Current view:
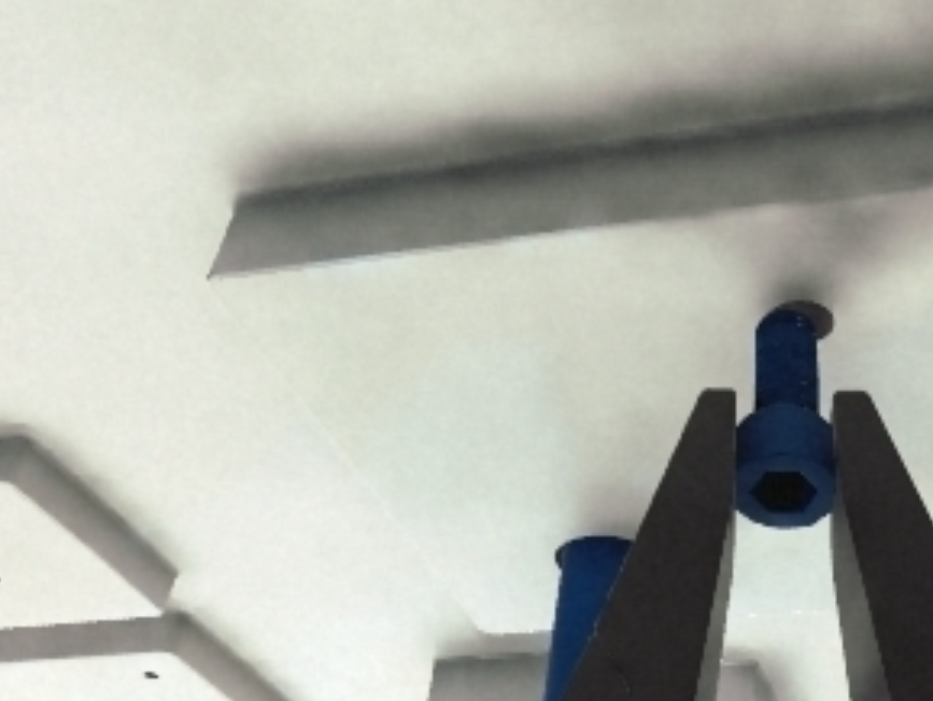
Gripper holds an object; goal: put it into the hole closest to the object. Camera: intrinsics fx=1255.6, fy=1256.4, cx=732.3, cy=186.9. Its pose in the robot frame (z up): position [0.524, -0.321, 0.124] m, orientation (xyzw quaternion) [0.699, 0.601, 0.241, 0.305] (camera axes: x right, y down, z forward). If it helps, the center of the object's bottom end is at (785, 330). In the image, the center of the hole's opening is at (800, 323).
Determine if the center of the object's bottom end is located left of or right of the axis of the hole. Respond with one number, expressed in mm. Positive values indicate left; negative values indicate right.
1.9
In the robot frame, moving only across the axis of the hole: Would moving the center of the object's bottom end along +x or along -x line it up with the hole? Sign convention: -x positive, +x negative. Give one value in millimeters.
-0.7
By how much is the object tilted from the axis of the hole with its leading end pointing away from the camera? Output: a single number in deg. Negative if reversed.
12
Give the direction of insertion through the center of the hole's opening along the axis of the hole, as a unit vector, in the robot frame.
[0.00, 0.00, -1.00]
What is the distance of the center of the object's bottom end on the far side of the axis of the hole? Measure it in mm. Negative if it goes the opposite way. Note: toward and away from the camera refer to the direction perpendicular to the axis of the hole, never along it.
-0.4
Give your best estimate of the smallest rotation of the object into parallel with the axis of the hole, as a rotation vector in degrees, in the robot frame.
[1, 12, 0]
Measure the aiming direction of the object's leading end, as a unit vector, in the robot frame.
[0.21, -0.02, -0.98]
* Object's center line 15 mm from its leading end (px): (784, 410)
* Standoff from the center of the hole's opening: 1.5 mm
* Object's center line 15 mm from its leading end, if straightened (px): (785, 427)
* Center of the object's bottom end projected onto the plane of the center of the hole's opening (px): (785, 321)
